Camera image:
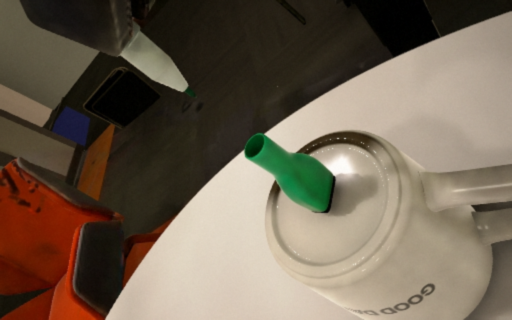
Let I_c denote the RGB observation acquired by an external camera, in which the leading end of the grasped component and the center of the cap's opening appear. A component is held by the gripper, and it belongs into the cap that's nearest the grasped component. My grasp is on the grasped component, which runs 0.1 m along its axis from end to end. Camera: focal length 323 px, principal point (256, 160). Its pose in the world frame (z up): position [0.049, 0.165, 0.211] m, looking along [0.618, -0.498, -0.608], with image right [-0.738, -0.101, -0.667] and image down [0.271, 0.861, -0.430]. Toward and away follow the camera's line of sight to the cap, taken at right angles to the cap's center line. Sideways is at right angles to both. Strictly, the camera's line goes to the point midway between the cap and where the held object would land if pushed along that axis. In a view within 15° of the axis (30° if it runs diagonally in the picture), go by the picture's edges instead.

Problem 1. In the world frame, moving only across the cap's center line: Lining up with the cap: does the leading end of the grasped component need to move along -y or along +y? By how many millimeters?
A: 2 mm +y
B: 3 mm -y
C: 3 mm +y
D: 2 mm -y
C

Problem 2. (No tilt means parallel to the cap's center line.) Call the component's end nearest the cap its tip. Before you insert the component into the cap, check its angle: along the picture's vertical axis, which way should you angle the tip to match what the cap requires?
Up

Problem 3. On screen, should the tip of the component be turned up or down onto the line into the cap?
up

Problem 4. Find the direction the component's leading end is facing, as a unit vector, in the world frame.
[0.02, 0.08, -1.00]

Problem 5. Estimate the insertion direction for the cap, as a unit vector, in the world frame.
[0.00, 0.00, -1.00]

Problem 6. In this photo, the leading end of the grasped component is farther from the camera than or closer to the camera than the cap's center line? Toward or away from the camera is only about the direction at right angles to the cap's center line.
Farther

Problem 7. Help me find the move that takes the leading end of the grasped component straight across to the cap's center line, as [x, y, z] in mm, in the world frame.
[-0.3, 3.3, 0.0]
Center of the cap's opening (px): (254, 145)
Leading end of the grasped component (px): (197, 98)
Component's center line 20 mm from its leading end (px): (143, 54)
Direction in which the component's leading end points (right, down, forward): [0.64, 0.50, 0.58]
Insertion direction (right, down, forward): [0.67, 0.43, 0.61]
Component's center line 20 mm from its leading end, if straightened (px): (141, 58)
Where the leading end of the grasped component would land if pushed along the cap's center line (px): (254, 138)
